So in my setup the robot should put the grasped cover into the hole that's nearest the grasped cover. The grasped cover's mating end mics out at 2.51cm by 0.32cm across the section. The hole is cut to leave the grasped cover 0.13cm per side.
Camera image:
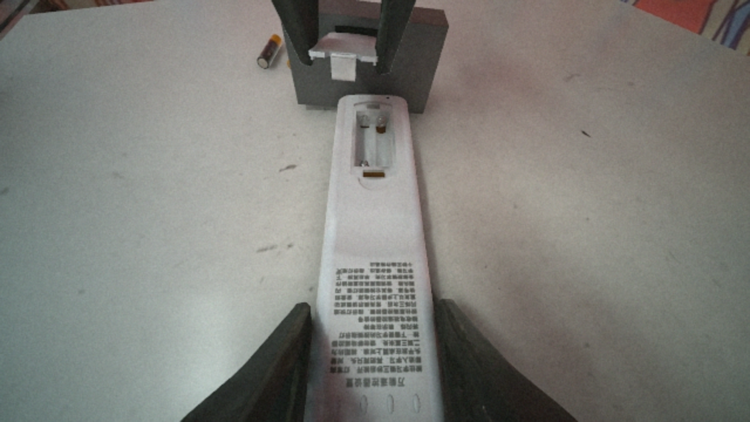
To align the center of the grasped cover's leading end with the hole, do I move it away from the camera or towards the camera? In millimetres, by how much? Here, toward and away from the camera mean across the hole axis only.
Away, 1.2 mm
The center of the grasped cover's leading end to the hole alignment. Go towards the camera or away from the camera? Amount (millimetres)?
Away, 1.2 mm
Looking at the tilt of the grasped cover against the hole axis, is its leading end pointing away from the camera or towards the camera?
Away
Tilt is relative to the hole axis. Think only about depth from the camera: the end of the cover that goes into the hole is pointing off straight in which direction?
Away from the camera
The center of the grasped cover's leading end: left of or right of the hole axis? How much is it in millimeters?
Left, 3.0 mm
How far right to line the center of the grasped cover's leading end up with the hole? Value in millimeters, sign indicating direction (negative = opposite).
3.0
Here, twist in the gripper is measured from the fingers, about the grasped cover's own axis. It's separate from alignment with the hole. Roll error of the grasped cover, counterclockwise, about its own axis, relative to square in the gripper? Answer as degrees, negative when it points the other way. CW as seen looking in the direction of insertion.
1
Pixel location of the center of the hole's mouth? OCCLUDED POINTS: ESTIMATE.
[358, 32]
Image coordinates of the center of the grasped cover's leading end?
[353, 36]
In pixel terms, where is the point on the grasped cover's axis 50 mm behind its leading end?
[345, 52]
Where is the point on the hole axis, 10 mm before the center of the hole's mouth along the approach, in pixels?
[358, 41]
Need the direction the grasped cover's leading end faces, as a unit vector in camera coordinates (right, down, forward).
[-0.01, -0.67, 0.74]
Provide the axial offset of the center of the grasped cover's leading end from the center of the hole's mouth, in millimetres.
8.7 mm
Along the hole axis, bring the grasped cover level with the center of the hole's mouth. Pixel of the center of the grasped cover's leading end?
[354, 29]
